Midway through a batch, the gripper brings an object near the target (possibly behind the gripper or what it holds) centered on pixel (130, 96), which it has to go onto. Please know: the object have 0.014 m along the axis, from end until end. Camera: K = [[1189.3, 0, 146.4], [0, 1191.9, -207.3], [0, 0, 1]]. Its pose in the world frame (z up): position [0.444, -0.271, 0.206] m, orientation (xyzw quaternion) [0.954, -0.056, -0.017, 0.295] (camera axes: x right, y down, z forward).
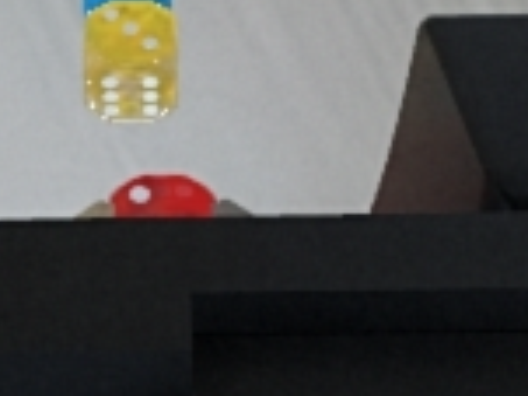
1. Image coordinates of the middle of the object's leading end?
(162, 206)

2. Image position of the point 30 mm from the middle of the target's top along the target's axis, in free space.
(128, 279)

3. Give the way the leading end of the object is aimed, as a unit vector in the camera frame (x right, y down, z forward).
[-0.01, -0.50, 0.86]

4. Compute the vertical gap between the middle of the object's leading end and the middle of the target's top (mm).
19.2

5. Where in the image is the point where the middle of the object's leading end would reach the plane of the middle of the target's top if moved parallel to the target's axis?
(160, 95)

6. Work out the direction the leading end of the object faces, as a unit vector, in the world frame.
[-0.02, -0.07, -1.00]

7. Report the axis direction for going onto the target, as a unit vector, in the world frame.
[0.00, 0.00, -1.00]

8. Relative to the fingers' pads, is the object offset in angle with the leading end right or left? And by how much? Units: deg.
Unclear from this view: probably between 31 degrees left and 32 degrees right. I'd look again from closer, or from another side.

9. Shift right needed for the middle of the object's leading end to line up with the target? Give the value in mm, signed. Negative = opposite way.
-4.4

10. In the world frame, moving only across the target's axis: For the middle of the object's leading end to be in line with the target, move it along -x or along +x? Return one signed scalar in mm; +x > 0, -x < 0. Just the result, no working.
-4.4
